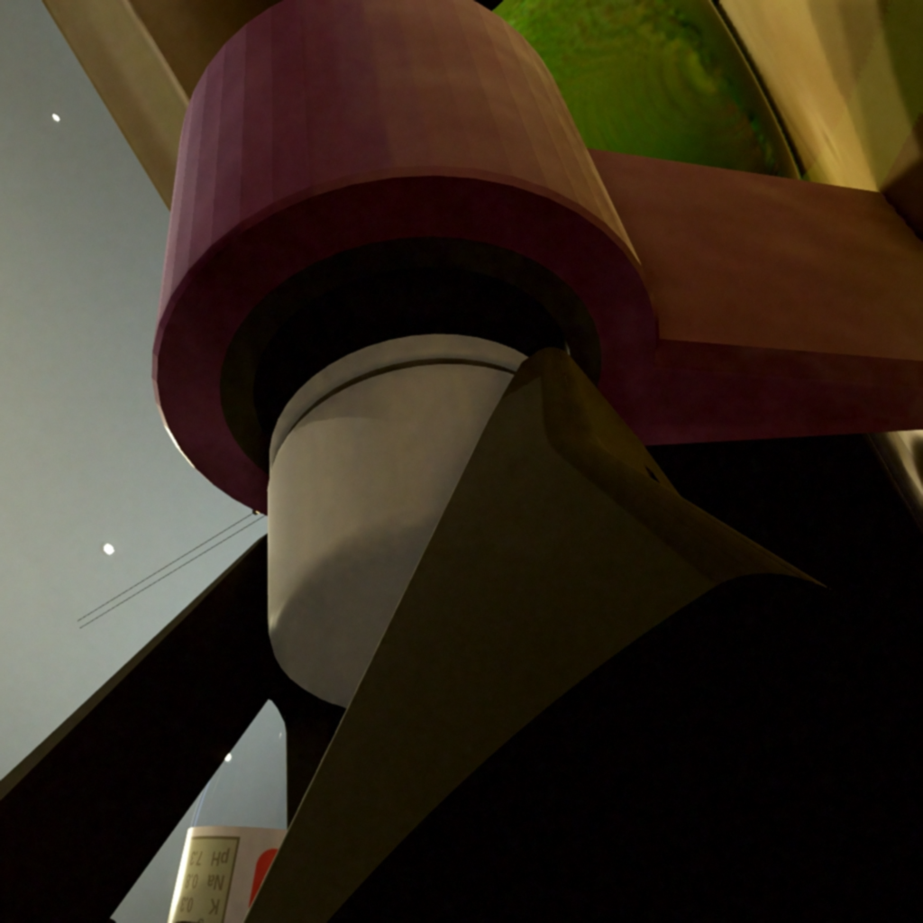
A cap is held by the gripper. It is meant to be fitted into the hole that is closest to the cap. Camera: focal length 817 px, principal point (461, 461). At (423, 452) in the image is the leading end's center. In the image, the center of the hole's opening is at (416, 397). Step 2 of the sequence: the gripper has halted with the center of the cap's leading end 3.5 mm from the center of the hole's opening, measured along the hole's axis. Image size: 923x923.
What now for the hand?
Tilt the cap's back end 3° to the far side, pivoting on its leading end. Move the cap 5 mm to the near side. Then push it straight in.
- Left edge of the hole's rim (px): (258, 421)
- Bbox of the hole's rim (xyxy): [253, 267, 571, 494]
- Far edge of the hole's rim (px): (431, 491)
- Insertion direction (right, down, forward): [-0.15, -0.76, 0.63]
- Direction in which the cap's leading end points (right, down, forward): [-0.16, -0.72, 0.67]
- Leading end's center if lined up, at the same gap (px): (420, 423)
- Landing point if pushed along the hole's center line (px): (419, 427)
